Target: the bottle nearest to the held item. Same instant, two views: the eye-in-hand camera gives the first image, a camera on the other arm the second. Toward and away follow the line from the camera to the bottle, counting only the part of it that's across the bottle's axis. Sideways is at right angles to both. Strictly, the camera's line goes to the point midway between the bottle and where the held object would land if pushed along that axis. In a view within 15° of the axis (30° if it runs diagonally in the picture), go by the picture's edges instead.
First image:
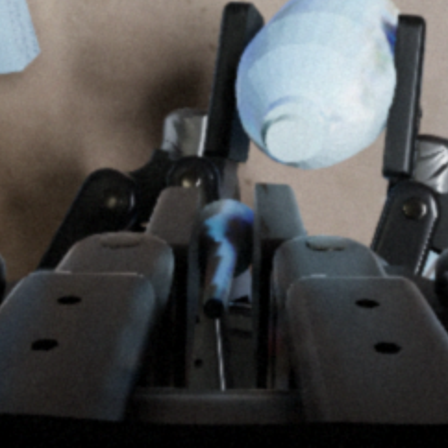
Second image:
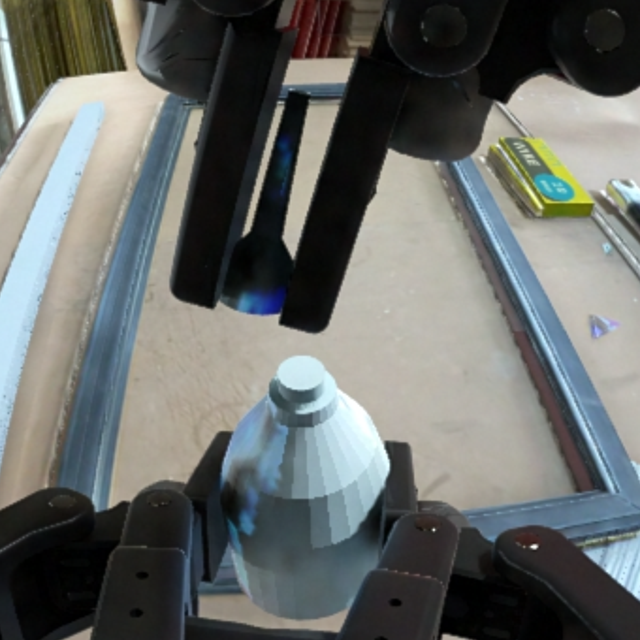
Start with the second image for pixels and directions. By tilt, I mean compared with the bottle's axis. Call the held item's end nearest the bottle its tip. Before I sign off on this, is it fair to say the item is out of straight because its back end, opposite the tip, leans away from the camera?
Yes
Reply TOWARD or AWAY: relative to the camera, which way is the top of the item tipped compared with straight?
AWAY
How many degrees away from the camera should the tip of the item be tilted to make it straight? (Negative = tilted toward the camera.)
11°
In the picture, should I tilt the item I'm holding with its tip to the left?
No
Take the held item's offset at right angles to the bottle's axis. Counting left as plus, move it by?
-7.1 mm
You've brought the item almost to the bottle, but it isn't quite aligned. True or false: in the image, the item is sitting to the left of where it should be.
True
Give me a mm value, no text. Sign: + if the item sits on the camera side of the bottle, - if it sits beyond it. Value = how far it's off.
6.9
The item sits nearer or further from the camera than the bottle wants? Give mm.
Nearer, 6.9 mm.
